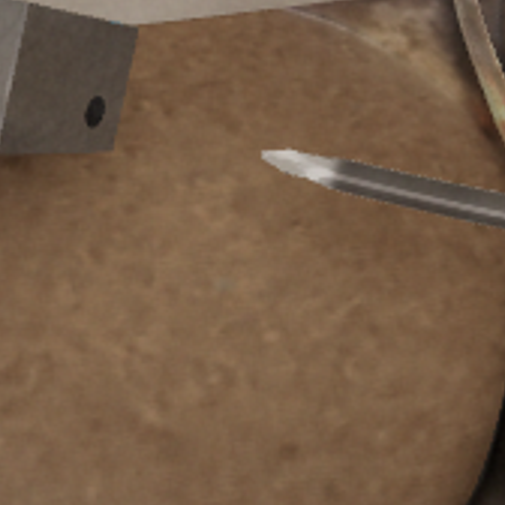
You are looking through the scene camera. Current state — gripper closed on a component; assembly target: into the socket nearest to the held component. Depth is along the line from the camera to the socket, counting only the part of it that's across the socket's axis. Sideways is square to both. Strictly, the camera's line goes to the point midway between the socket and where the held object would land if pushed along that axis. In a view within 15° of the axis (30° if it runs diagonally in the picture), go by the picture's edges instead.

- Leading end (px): (262, 154)
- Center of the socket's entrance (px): (95, 112)
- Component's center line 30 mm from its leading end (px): (432, 196)
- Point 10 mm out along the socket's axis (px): (137, 124)
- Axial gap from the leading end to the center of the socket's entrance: 3.7 cm
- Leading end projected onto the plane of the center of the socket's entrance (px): (90, 109)
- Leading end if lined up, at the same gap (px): (266, 157)

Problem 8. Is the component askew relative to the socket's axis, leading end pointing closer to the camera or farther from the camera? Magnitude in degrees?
Closer, 1 degree

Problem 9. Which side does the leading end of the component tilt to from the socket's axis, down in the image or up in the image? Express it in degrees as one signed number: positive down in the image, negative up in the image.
-1

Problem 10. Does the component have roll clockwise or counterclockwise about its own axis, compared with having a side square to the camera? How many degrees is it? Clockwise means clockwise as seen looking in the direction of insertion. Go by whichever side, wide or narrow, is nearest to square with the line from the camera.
Hard to tell from this view: somewhere between 34 degrees clockwise and 11 degrees counterclockwise. A closer look or another angle would help.

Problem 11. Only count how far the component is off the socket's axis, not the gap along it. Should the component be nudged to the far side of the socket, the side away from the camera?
Yes

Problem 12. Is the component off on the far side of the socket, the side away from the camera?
No
